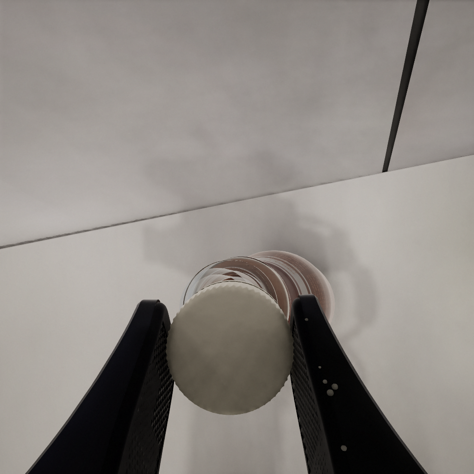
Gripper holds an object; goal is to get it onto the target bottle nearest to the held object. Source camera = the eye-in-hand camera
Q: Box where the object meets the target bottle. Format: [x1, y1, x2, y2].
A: [110, 180, 340, 410]
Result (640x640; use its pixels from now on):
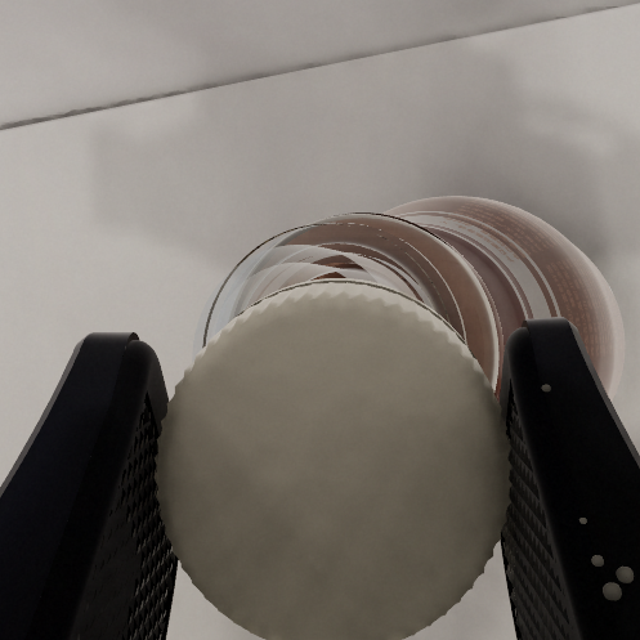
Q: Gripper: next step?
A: Tilt the object's back end 9° up in the image and 14° away from the camera, pivoting on its leading end. Move the object 8.8 mm up in the image and 6.5 mm away from the camera. Then push it straight on.
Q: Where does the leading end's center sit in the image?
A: (338, 436)
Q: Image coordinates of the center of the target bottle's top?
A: (295, 357)
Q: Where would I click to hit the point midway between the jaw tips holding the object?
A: (332, 387)
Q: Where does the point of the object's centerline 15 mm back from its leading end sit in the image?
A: (332, 473)
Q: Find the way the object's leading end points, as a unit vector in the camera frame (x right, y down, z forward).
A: [0.02, 0.04, 1.00]
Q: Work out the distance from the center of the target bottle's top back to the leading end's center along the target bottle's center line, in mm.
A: 9.2 mm
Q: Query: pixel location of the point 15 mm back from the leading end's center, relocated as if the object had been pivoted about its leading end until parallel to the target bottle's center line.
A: (287, 452)
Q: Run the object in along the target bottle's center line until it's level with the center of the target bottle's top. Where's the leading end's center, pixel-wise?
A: (364, 428)
